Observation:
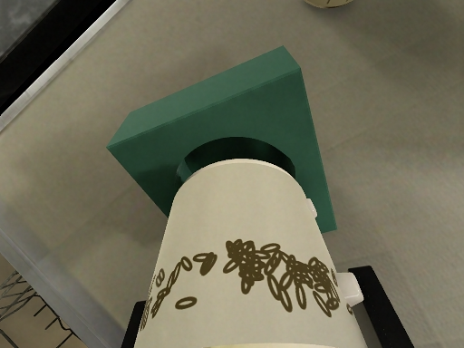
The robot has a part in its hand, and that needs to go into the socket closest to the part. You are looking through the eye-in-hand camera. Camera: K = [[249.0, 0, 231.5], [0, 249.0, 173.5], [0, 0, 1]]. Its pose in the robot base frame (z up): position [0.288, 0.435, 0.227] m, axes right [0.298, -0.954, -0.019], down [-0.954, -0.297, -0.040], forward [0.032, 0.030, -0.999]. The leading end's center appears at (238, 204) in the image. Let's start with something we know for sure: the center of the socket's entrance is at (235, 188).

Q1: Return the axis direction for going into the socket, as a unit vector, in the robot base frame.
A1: [0.62, 0.23, -0.75]
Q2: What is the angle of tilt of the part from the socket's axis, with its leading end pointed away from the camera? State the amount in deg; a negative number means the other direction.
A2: -2
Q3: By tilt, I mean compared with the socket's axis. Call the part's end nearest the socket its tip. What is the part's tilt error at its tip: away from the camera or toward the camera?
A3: The tip is off by 2° toward the camera.
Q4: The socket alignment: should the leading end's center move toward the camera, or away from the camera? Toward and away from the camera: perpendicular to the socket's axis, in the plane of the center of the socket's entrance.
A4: away
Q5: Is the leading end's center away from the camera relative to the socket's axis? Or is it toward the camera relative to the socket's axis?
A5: toward
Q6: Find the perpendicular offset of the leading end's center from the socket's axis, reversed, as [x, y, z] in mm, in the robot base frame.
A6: [-4.1, -0.3, -3.4]
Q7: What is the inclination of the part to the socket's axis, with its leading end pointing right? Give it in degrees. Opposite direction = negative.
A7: 0
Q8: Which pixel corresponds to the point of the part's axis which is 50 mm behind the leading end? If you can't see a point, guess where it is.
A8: (245, 317)
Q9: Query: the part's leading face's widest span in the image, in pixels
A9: 122 px
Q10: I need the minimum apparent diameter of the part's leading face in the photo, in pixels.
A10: 82 px
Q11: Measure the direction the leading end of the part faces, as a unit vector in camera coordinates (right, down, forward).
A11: [-0.03, -0.66, 0.75]
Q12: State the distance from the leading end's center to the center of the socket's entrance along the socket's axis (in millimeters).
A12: 17 mm
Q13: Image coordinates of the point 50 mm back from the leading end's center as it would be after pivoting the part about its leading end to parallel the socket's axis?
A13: (245, 315)
